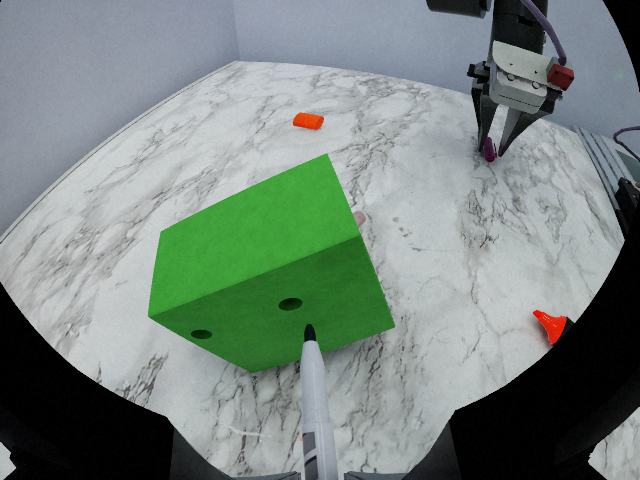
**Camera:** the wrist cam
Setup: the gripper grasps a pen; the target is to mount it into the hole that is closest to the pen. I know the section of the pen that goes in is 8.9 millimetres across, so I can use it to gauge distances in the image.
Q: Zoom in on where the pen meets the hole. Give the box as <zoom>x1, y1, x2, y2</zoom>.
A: <zoom>260, 250, 400, 390</zoom>
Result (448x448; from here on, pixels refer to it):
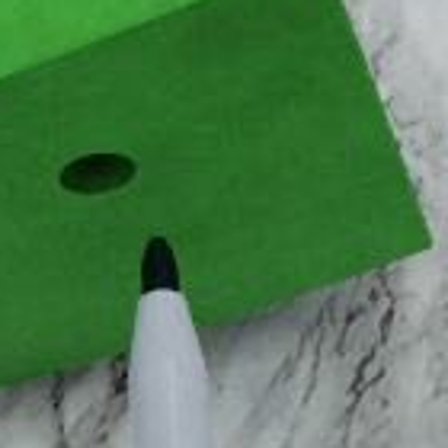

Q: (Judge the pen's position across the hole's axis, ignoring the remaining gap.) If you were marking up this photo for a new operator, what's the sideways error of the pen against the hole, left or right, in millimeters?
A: Right, 6 mm

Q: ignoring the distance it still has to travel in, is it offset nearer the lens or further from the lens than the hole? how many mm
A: further from the lens, 2 mm

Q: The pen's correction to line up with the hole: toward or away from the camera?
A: Toward

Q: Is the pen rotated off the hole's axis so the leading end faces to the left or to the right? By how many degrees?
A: right, 7°

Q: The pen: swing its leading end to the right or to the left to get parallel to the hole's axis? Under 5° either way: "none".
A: left

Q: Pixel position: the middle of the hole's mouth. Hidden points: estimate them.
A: x=97, y=174

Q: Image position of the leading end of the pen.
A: x=156, y=236

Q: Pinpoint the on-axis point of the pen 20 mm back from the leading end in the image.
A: x=168, y=387

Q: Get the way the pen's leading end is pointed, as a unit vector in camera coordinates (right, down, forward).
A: [-0.08, -0.69, 0.71]

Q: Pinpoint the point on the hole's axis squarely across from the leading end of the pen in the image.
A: x=109, y=239

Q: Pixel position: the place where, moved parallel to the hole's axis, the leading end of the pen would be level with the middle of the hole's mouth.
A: x=143, y=172
